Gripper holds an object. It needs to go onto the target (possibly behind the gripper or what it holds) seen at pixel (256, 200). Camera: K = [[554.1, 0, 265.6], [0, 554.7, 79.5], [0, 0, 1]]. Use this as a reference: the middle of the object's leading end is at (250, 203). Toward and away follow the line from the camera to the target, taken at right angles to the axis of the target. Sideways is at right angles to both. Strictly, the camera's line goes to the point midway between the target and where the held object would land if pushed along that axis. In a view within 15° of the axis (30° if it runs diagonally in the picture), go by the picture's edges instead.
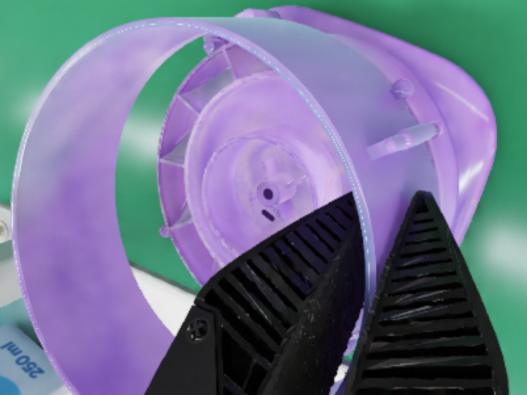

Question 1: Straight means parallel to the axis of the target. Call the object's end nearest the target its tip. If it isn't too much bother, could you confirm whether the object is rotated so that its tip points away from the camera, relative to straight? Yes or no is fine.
Yes
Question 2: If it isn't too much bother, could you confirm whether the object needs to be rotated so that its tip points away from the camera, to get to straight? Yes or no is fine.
No
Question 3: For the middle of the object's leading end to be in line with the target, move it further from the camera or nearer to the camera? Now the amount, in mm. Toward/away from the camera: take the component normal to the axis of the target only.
further, 8.4 mm
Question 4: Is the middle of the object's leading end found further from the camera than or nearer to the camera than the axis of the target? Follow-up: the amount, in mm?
nearer, 8.4 mm
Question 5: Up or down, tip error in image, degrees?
Down 3°
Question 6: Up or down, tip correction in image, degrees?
Up 3°
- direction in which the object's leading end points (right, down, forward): [0.47, 0.00, 0.88]
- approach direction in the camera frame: [0.48, -0.07, 0.87]
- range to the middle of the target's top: 21.2 cm
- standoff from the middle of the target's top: 16.5 mm
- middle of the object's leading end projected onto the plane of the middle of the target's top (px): (273, 191)
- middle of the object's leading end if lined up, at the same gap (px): (232, 212)
